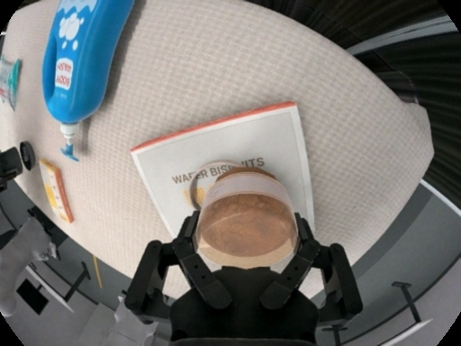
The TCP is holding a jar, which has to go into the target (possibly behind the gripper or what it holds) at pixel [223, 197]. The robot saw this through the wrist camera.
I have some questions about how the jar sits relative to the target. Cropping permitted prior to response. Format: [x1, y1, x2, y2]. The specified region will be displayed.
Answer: [130, 90, 340, 300]
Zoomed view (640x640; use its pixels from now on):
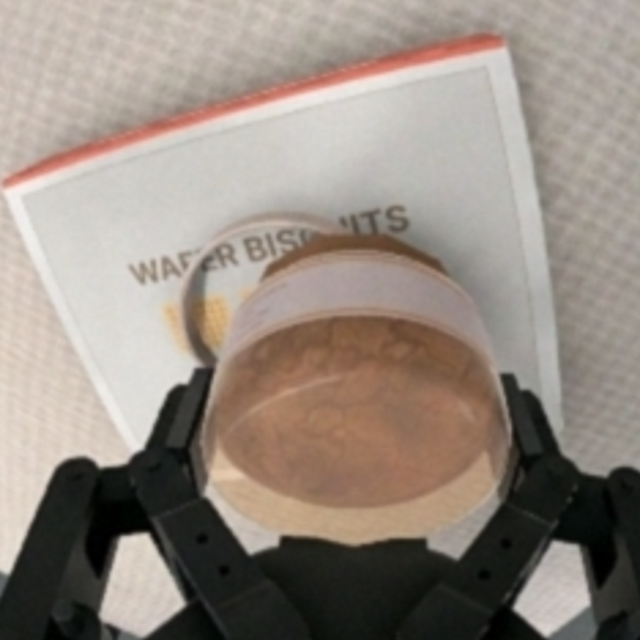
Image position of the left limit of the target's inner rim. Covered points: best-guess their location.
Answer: (182, 306)
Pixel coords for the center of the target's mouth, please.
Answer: (284, 327)
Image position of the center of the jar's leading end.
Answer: (355, 328)
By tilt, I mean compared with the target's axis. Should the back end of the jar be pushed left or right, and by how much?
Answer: Left, 4.3°
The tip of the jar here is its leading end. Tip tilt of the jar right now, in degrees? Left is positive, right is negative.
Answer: +4.3°
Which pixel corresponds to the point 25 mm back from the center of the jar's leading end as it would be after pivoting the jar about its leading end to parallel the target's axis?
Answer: (351, 371)
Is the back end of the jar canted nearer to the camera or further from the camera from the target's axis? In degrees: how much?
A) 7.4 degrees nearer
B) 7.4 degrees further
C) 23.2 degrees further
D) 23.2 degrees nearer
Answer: B
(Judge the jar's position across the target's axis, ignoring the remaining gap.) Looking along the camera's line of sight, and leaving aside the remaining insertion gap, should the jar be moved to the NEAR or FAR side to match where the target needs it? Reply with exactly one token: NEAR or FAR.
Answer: FAR
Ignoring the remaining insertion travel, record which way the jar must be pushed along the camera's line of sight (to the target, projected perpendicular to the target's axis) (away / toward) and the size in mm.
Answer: Away, 10.5 mm
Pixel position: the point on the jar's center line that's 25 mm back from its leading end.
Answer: (355, 380)
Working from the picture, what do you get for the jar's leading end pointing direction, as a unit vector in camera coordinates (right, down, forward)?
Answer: [0.06, -0.53, 0.84]
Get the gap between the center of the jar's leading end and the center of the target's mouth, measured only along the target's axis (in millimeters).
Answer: 8.9
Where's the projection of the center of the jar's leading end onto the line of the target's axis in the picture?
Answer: (280, 340)
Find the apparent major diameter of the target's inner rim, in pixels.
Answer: 211
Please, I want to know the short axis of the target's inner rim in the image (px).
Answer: 177
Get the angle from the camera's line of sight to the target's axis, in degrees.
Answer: 33.0
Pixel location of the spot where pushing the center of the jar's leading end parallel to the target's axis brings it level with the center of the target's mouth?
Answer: (356, 315)
